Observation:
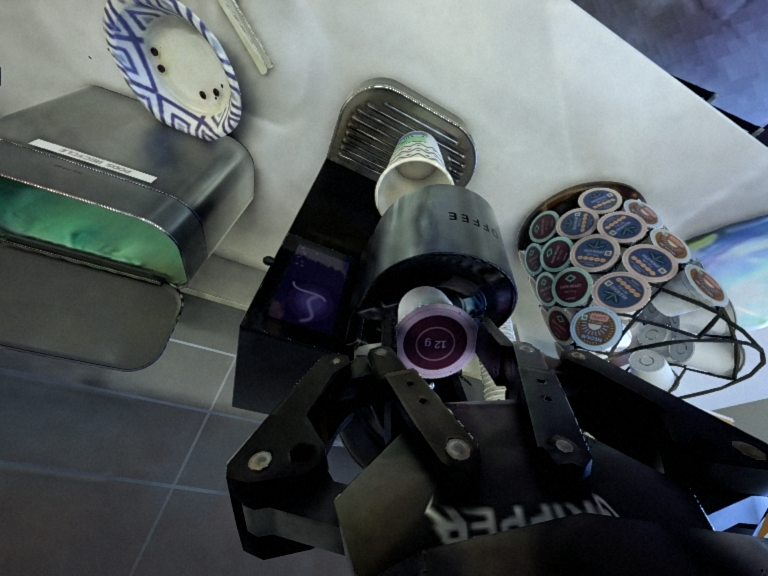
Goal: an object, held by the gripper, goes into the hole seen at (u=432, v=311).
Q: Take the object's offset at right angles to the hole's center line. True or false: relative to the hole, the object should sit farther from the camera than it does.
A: True
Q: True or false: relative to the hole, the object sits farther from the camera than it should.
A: False
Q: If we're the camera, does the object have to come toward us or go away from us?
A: away from us
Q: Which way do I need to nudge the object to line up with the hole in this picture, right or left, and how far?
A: Right, 6.9 mm
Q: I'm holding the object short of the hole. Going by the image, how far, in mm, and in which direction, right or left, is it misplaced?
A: 6.9 mm, left
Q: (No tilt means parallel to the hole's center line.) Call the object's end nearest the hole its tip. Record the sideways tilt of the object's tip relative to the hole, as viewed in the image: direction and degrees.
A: Left, 9°
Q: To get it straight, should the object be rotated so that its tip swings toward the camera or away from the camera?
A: Toward the camera
